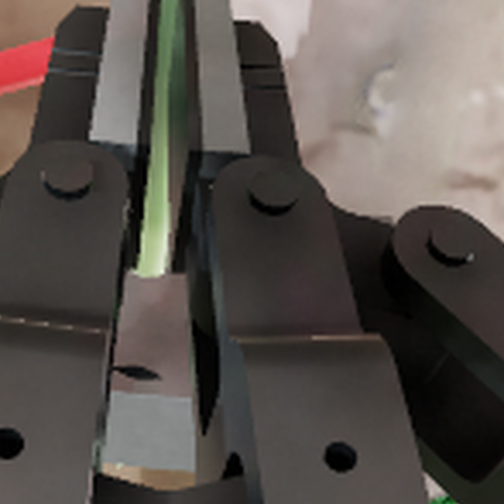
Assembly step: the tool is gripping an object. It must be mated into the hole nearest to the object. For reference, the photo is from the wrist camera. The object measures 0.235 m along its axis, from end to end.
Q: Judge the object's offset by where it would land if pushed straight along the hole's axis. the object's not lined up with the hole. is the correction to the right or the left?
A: to the left

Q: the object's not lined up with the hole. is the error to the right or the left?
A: to the right

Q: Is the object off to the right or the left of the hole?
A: It's off to the right.
